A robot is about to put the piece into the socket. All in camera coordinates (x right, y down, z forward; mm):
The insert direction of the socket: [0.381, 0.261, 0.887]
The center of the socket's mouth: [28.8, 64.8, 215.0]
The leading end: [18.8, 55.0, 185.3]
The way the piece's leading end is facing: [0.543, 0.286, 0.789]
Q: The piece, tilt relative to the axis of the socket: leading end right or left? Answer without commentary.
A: right
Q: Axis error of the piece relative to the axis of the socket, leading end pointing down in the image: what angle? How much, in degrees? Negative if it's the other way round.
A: 3
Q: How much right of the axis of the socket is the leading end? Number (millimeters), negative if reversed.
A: 2.7
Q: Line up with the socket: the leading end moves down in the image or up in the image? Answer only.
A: down
